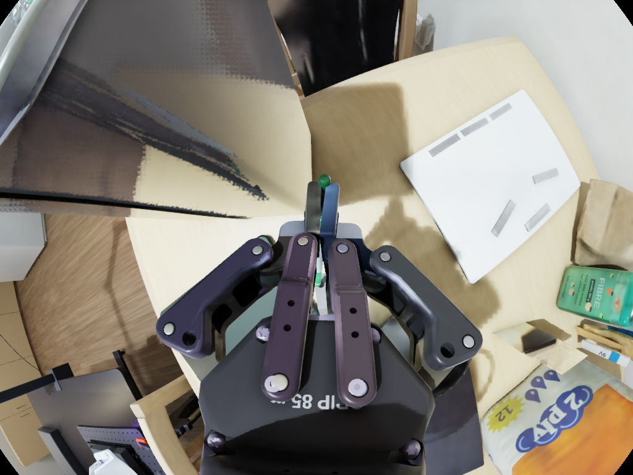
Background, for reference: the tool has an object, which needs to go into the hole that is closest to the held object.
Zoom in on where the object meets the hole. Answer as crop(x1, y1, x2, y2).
crop(280, 230, 380, 330)
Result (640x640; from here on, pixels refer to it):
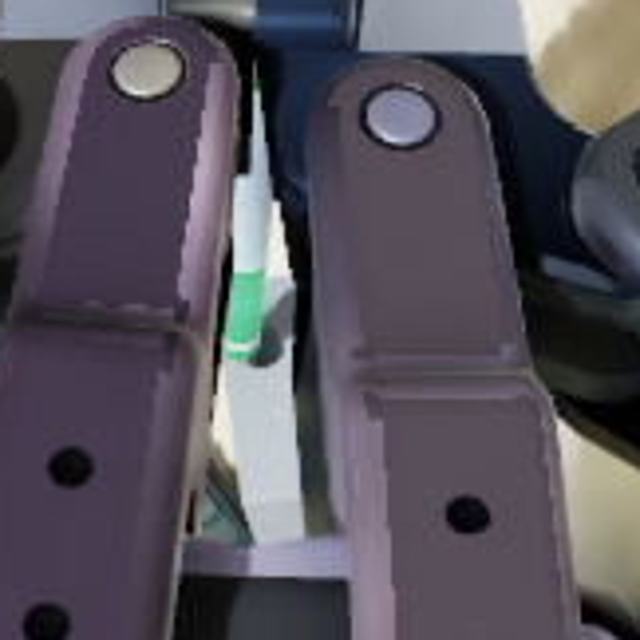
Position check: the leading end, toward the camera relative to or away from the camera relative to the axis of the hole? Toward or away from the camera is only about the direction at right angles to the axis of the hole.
toward
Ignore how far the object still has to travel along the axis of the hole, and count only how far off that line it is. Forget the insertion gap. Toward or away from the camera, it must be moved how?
Away from the camera
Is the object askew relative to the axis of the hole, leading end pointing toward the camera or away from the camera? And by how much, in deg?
7 degrees away
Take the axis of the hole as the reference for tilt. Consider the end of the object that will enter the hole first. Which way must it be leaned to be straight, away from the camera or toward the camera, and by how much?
Toward the camera, 7°
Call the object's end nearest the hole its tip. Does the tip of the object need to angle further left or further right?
Further right
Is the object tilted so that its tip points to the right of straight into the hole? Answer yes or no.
no
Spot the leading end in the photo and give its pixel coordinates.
(237, 362)
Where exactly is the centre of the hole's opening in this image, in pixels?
(261, 347)
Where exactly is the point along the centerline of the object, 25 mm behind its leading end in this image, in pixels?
(240, 318)
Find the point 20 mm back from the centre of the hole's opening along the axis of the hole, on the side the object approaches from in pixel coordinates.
(250, 301)
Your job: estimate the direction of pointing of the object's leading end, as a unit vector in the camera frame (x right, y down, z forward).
[-0.02, 0.47, 0.88]
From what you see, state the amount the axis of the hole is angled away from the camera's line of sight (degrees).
24
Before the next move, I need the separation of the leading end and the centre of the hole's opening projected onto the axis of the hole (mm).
3
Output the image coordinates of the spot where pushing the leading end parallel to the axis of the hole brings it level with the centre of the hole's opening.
(239, 368)
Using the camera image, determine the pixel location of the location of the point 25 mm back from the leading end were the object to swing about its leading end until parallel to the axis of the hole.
(221, 305)
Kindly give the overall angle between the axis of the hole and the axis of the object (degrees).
9
